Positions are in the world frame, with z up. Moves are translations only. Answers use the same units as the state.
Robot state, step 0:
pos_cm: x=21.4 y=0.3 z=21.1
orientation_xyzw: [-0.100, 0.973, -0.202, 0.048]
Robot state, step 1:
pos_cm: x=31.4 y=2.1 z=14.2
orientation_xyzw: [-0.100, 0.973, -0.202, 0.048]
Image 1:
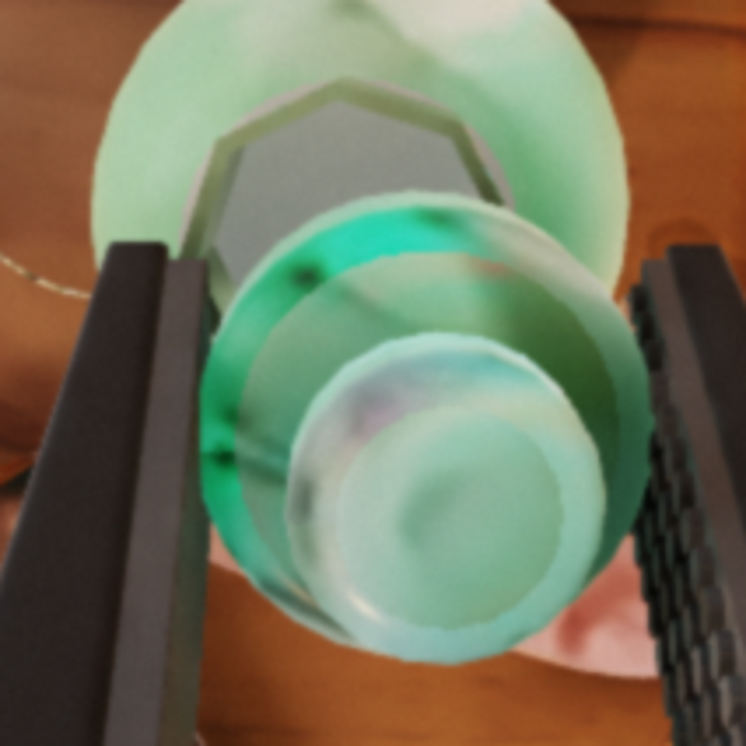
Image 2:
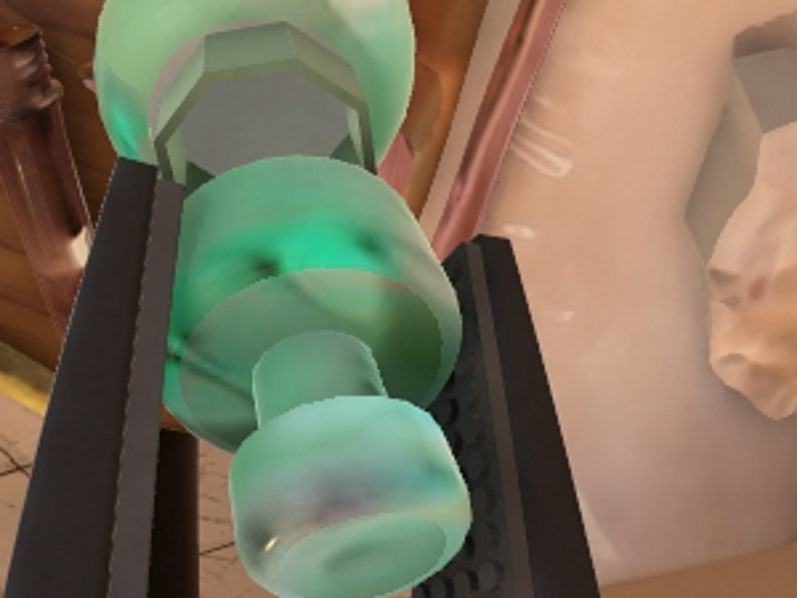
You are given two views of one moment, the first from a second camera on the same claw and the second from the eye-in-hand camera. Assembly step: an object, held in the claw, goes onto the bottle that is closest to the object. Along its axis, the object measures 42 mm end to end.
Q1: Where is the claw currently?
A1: x=31.4 y=2.1 z=14.2

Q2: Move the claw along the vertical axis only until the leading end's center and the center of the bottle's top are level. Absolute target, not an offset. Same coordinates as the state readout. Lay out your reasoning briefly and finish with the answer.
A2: Now at x=31.4 y=2.1 z=14.2
Move by x=0.0 y=0.0 z=-0.6
x: 31.4 + 0.0 = 31.4
y: 2.1 + 0.0 = 2.1
z: 14.2 - 0.6 = 13.6
Final answer: x=31.4 y=2.1 z=13.6

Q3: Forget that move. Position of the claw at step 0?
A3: x=21.4 y=0.3 z=21.1

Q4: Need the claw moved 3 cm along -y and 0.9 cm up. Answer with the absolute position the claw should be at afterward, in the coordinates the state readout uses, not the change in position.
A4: x=31.4 y=-0.9 z=15.1

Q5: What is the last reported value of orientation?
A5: [-0.100, 0.973, -0.202, 0.048]
